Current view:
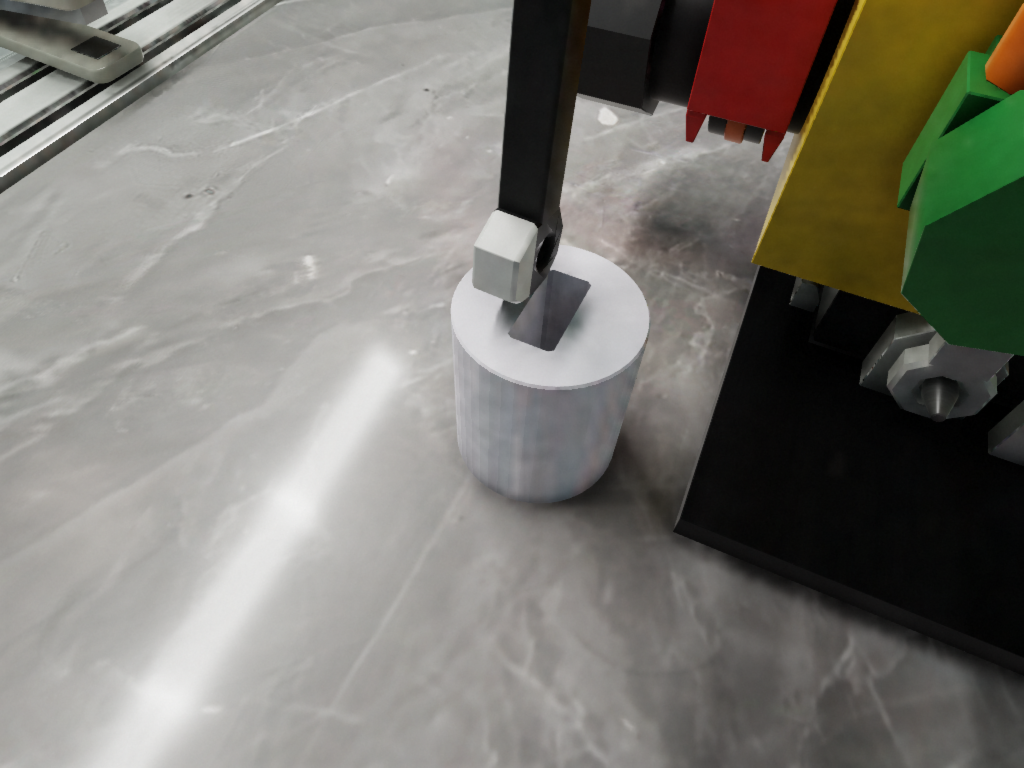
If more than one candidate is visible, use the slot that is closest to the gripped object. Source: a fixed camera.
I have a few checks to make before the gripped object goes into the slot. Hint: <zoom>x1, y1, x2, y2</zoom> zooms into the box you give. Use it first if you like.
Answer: <zoom>260, 50, 760, 550</zoom>
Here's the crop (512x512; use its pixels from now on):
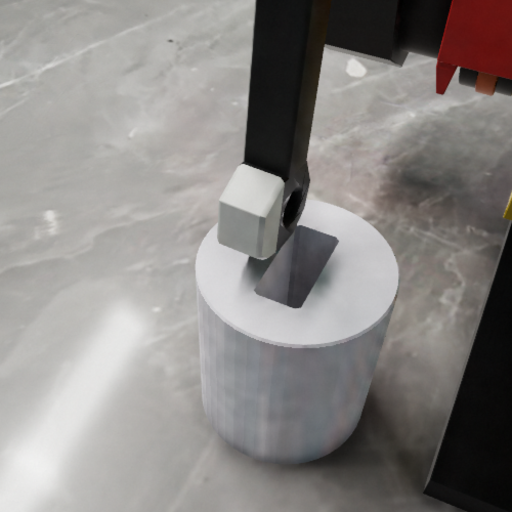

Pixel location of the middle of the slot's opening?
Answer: [298, 264]

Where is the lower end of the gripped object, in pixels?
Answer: [261, 239]

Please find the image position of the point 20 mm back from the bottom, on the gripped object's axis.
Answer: [271, 156]

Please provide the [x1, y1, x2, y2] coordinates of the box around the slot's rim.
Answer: [252, 223, 340, 310]

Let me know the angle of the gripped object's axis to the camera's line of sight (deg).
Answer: 52

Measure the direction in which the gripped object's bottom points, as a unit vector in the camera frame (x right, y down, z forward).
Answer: [-0.08, 0.68, 0.73]

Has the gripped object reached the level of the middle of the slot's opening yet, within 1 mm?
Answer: No

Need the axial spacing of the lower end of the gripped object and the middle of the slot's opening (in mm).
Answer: 4.2

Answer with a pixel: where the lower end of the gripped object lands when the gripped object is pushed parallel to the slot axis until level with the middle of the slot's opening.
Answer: [261, 253]

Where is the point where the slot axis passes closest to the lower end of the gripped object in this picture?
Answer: [299, 250]

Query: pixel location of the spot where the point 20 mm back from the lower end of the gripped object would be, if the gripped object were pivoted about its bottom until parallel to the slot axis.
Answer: [266, 162]

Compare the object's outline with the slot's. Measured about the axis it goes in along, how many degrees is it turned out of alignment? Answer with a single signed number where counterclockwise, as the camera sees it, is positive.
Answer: -3 degrees

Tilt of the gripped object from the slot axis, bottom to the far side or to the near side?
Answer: Near side

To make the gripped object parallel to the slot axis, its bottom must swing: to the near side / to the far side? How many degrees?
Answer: 6 deg to the far side

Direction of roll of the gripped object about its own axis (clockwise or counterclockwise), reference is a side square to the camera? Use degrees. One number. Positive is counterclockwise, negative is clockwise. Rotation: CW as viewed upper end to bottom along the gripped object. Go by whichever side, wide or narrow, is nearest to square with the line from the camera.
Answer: -23

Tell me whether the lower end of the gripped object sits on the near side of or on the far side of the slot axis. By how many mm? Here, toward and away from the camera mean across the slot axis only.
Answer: 2.3 mm to the far side

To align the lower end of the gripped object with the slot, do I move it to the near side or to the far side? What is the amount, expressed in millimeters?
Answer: 2.3 mm to the near side

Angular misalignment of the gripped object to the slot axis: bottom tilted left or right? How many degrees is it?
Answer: 2 deg left
